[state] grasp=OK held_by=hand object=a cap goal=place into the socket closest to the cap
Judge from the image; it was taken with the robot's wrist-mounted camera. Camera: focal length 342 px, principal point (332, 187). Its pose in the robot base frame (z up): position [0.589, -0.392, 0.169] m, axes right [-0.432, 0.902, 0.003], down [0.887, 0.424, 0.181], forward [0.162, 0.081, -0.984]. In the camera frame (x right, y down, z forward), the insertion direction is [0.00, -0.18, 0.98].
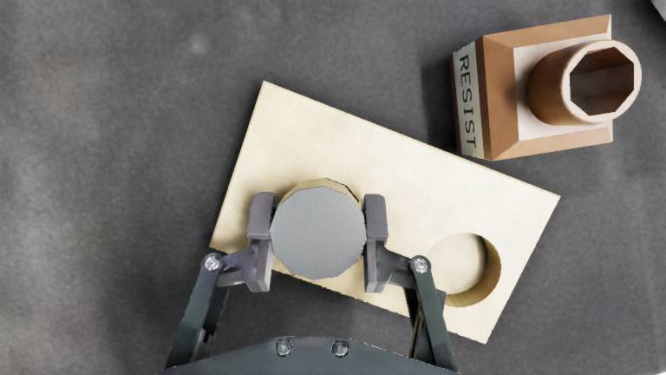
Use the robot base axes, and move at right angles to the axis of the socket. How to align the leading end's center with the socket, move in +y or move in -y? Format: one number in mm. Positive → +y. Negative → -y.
1.6

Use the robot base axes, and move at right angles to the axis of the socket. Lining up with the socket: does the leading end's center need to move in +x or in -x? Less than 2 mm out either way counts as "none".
+x

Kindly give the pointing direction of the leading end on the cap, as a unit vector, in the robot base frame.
[0.02, 0.00, -1.00]

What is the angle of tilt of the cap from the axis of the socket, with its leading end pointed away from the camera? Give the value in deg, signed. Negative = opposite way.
1.3

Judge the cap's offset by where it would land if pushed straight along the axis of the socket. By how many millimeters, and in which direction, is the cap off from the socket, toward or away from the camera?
3.0 mm toward the camera

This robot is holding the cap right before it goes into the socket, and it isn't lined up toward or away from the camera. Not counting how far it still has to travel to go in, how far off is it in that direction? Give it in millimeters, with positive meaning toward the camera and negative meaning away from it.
+3.0 mm

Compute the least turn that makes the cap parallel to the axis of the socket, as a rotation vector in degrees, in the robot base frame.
[0, 1, 0]

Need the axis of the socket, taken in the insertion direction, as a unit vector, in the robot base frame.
[0.00, 0.00, -1.00]

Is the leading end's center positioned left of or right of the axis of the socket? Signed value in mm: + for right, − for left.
-0.6
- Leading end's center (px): (319, 218)
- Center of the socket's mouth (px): (321, 219)
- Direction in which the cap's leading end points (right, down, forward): [-0.01, -0.16, 0.99]
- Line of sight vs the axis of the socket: 15.9°
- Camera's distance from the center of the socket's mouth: 15.4 cm
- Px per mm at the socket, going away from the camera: 2.2
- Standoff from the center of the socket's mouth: 9.8 mm
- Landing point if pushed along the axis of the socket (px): (320, 213)
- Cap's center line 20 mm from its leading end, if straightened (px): (317, 233)
